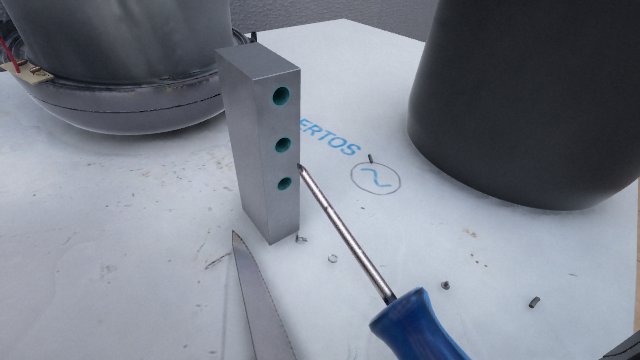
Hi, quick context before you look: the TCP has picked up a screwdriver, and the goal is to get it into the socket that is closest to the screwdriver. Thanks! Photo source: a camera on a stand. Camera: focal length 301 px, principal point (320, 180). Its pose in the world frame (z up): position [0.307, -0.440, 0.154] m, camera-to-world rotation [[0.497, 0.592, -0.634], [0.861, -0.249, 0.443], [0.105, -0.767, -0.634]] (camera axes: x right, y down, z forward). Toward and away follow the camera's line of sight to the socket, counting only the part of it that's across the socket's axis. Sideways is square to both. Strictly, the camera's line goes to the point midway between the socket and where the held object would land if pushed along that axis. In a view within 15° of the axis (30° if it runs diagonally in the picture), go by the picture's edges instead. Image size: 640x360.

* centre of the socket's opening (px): (283, 145)
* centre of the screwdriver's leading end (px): (297, 163)
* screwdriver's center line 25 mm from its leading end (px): (326, 205)
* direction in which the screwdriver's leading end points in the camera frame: [-0.52, -0.73, 0.45]
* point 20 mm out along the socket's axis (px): (306, 167)
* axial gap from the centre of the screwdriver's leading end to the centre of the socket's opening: 13.6 mm
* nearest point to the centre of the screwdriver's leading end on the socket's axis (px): (298, 159)
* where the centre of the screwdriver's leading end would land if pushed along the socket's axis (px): (282, 149)
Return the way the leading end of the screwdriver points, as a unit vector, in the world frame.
[-0.97, -0.07, 0.22]
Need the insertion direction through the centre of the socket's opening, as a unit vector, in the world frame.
[-0.99, -0.12, 0.00]
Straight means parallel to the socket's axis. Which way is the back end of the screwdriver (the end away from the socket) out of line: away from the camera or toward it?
Away from the camera
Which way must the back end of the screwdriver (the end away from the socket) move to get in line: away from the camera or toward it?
Toward it
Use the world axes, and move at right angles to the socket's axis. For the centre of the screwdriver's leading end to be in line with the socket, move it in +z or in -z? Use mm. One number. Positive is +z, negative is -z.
2.1
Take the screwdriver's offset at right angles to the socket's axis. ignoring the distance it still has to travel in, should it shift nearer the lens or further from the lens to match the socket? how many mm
nearer the lens, 1.3 mm
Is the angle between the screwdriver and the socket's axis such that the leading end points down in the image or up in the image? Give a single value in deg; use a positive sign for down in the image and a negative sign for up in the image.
-10
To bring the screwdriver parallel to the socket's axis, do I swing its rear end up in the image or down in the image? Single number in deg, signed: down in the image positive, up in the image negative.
-10
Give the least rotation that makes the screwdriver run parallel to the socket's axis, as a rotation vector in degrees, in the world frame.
[2, -13, 3]
